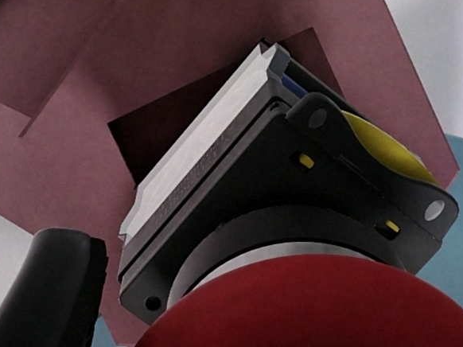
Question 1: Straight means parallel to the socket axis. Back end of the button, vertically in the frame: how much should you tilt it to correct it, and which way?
14.1°, up
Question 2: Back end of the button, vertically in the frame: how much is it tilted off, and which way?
14.1°, down
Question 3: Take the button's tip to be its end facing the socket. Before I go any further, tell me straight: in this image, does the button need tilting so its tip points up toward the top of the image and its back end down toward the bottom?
No
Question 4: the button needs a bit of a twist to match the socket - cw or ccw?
cw
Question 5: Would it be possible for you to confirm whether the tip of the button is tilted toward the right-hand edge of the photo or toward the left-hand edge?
It is tilted toward the right-hand edge.
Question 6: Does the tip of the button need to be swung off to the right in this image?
No.
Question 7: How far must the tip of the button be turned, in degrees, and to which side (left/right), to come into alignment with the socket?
7.6 degrees, left
